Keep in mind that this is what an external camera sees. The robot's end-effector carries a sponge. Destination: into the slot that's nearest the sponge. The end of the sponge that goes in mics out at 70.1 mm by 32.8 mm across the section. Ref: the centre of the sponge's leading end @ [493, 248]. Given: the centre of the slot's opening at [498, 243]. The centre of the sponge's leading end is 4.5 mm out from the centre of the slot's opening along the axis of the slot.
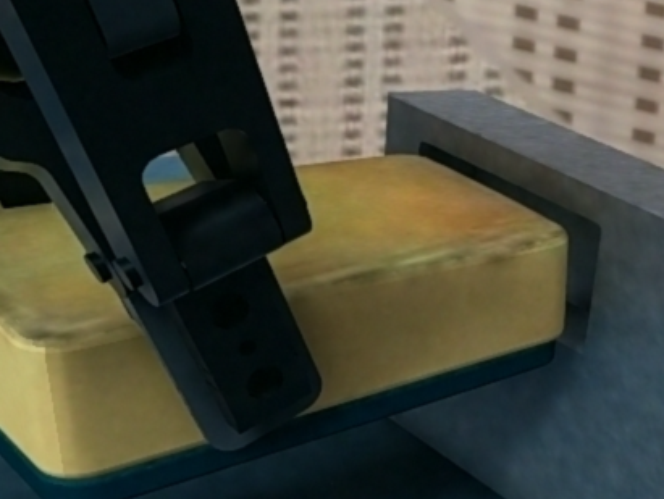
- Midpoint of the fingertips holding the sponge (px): [184, 345]
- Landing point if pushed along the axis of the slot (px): [507, 246]
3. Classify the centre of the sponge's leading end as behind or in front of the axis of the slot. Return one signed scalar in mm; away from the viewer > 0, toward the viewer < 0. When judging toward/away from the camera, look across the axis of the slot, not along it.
-3.3
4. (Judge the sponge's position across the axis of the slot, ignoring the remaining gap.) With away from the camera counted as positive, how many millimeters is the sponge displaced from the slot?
-3.3 mm
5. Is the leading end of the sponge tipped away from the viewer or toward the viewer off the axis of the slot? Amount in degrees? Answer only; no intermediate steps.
4 degrees toward
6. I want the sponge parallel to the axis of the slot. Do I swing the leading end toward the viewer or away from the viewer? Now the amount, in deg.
4 degrees away
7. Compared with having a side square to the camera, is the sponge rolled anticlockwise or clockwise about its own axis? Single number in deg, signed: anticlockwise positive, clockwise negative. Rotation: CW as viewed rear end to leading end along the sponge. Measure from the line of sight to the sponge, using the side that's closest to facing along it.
-26
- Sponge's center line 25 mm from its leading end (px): [402, 267]
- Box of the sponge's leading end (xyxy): [424, 160, 571, 324]
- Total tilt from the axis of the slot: 5 degrees
